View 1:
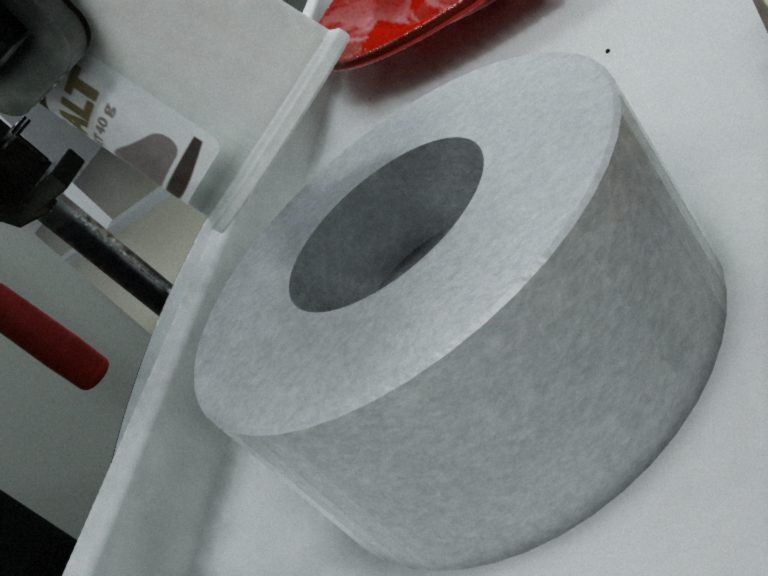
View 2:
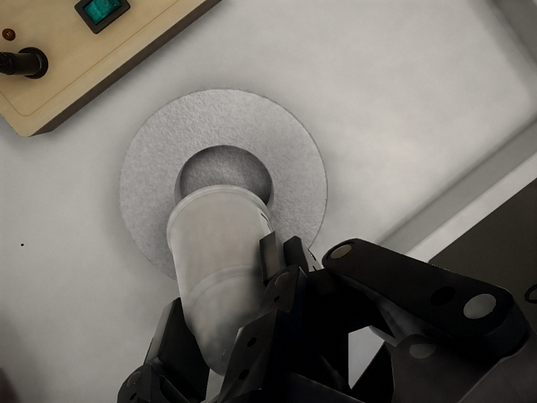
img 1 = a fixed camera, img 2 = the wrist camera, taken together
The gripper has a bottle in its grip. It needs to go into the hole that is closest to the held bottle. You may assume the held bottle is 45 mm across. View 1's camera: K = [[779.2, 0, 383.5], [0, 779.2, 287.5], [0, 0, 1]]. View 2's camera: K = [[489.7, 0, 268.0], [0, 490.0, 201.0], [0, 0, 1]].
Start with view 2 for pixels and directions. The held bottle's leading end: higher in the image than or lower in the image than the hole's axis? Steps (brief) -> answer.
Leading end at [219, 230], hole at [224, 194]
Gap along the axis ≈ 22.1 mm
Pushed straight in, it lands at [221, 216]
Its miss has a component of 22.2 px toward the bottom of the picture
Scale that way ≈ 2.06 px/mm
Offset = 22.2 / 2.06 = 10.8 mm
=> lower

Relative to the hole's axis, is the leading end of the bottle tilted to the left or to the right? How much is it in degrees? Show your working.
Leading end at [219, 230]
50 mm back along its center line: [236, 309]
If it were straight, that would be at [213, 272]
The difference has a component of 22.4 px to the right
At about 2.97 px/mm, that's 22.4 / 2.97 = 7.5 mm
Its tail end leans asin(7.5 / 50) = 9° that way, so its leading end points to the left
=> left, 9°

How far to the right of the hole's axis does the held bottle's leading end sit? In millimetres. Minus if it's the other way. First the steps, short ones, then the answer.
Leading end at [219, 230], hole at [224, 194]
Gap along the axis ≈ 22.1 mm
Pushed straight in, it lands at [221, 216]
Its miss has a component of 3.0 px to the left
Scale that way ≈ 2.12 px/mm
Offset = 3.0 / 2.12 = 1.4 mm
=> -1.4

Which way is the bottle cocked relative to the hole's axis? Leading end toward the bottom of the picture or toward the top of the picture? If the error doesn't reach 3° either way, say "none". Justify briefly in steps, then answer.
Leading end at [219, 230]
50 mm back along its center line: [236, 309]
If it were straight, that would be at [213, 272]
The difference has a component of 40.9 px toward the bottom of the picture
At about 2.76 px/mm, that's 40.9 / 2.76 = 14.8 mm
Its tail end leans asin(14.8 / 50) = 17° that way, so its leading end points toward the top of the picture
=> up
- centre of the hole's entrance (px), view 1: [381, 220]
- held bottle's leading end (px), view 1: [285, 136]
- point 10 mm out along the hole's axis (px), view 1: [349, 183]
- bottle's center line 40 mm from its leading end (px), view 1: [97, 9]
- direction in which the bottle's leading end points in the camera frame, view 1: [0.82, 0.52, 0.24]
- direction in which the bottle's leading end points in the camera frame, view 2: [-0.20, -0.50, 0.84]
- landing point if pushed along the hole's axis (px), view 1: [355, 216]
